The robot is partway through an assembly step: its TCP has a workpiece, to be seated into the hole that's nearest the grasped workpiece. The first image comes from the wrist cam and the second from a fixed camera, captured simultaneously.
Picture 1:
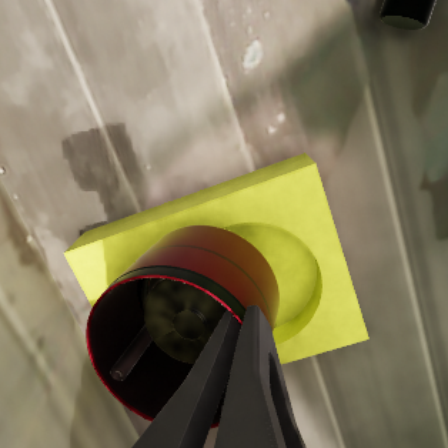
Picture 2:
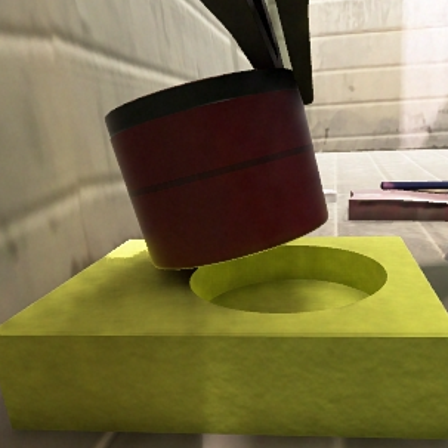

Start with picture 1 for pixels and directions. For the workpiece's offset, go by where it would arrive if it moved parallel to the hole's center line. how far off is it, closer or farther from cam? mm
closer, 2.8 mm

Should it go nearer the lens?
No

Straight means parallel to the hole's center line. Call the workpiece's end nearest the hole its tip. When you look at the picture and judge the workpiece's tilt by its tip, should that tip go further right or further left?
The tip should go further left.

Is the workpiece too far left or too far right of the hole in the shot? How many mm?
Left, 20.1 mm

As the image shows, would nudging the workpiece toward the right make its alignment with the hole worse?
No

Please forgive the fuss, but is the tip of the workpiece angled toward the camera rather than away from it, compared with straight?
Yes

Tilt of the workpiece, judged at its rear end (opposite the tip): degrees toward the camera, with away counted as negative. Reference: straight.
-1.9°

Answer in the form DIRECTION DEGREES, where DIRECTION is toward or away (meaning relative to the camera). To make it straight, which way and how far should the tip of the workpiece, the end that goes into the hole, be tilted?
away 1.9
